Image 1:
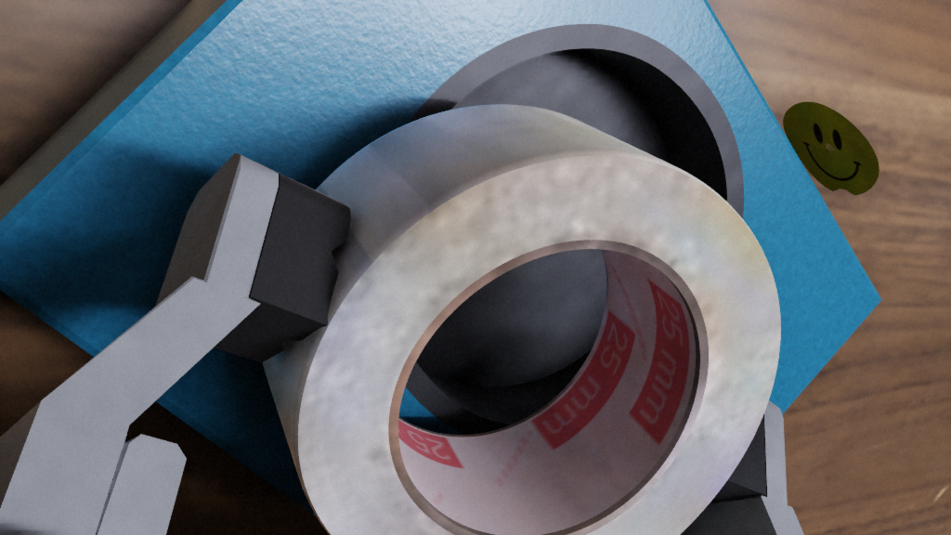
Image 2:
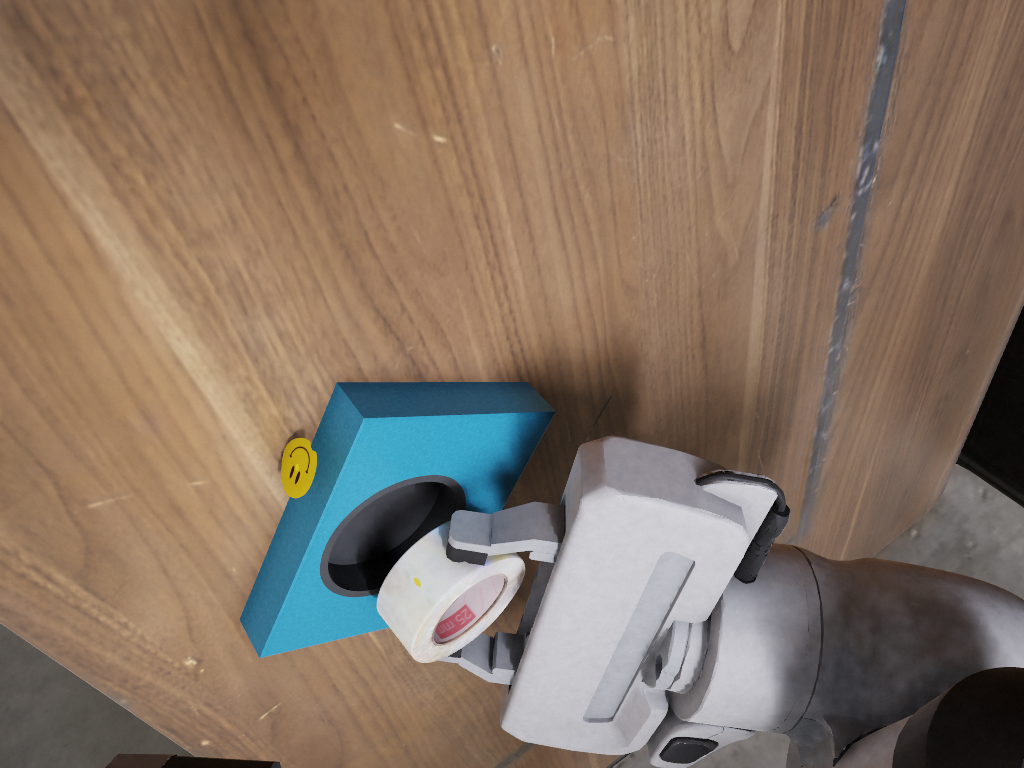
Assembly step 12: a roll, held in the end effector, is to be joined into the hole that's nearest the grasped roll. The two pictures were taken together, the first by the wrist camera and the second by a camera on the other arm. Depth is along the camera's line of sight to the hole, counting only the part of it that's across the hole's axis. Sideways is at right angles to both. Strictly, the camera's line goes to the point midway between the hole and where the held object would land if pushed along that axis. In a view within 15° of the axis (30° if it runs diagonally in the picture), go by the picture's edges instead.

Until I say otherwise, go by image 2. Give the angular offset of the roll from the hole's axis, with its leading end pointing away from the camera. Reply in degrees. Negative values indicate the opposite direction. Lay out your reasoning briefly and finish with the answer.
If it were straight, the roll would be seen about 61° from end-on
It's seen about 66° from end-on
Its tail end leans 66 - 61 = 5° away from the camera, so its leading end points toward the camera
Answer: -5
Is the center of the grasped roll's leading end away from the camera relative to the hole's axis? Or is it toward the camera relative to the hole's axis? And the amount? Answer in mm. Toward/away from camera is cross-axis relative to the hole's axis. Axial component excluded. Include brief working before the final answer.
Image 2: leading end at x=432, y=567, hole at x=395, y=538
Image 1: leading end at x=480, y=310, hole at x=571, y=244
Let g be the gap along the axis, d the offset away from image 2's camera, and s the offset to the right in image 2
s ≈ 6.5 mm
In image 2 it looks 21.6 mm out along the axis: 0.85 g + 0.53 d = 21.6
In image 1 it looks -7.9 mm out along the axis: 0.59 g - 0.73 d + 0.34 s = -7.9
Solving: g = 11.2 mm, d = 22.9 mm
Answer: Away, 22.9 mm
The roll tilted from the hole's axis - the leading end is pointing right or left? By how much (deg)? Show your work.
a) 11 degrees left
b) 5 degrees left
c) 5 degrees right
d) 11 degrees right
Leading end at x=432, y=567
20 mm back along its center line: x=458, y=597
If it were straight, that would be at x=454, y=598
The difference has a component of 3.5 px right
At about 2.2 px/mm, that's 3.5 / 2.2 = 1.6 mm
Its tail end leans asin(1.6 / 20) = 5° that way, so its leading end points left
Answer: b
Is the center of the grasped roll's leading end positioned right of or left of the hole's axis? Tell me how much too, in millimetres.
Right, 6.5 mm
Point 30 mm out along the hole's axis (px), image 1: x=679, y=297
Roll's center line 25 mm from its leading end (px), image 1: x=547, y=388
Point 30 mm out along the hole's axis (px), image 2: x=428, y=585
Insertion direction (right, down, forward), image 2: [-0.56, -0.60, 0.58]
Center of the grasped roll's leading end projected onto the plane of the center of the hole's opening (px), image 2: x=420, y=550
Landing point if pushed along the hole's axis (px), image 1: x=450, y=288
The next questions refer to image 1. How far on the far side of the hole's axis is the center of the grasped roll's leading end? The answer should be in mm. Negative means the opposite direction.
-16.4
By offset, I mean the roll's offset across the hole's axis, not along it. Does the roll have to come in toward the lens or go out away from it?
out
